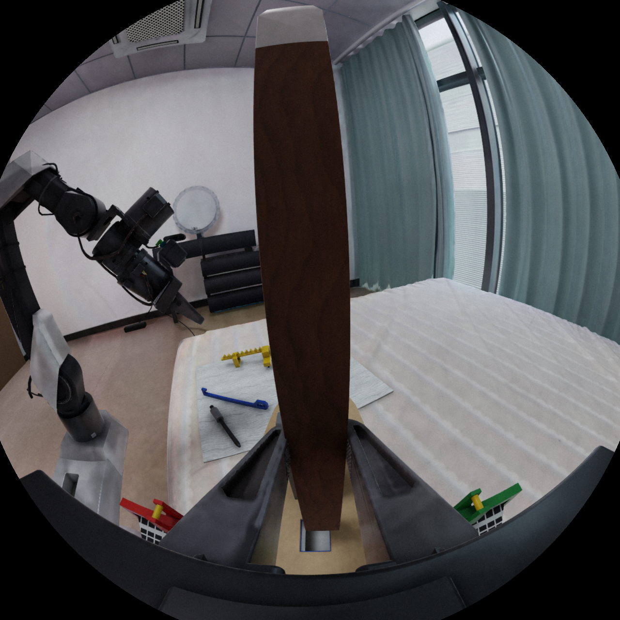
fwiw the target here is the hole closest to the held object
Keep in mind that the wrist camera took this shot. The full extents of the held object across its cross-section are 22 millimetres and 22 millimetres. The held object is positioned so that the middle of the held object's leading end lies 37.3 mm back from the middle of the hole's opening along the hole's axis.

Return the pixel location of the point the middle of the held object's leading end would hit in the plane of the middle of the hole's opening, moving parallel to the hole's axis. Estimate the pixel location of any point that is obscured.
(324, 529)
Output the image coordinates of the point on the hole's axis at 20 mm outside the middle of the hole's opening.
(313, 529)
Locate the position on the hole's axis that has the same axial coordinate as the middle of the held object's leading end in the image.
(312, 524)
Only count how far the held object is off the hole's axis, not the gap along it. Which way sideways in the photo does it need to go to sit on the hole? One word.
left
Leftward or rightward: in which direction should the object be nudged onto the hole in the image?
Leftward
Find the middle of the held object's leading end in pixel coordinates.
(322, 518)
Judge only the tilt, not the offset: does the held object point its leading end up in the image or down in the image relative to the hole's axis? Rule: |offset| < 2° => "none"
Down
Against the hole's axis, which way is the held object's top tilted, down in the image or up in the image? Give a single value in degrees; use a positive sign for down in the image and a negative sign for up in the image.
-4.6
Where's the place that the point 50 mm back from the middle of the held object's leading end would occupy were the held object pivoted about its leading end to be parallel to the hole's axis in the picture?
(319, 492)
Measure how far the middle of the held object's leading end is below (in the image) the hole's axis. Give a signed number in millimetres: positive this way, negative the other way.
-4.7
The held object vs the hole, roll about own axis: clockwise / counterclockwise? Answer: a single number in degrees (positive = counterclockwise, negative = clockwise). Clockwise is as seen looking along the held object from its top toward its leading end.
-1.3
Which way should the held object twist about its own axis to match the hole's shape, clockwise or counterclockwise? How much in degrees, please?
Counterclockwise, 1.3°
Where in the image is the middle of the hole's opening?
(315, 535)
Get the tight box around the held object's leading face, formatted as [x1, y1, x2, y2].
[306, 505, 338, 531]
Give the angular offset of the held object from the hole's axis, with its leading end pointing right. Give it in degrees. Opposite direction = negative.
-0.9
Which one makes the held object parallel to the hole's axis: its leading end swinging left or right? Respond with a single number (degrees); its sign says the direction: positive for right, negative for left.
0.9
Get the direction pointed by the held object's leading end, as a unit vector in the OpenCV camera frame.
[0.06, 0.96, 0.29]
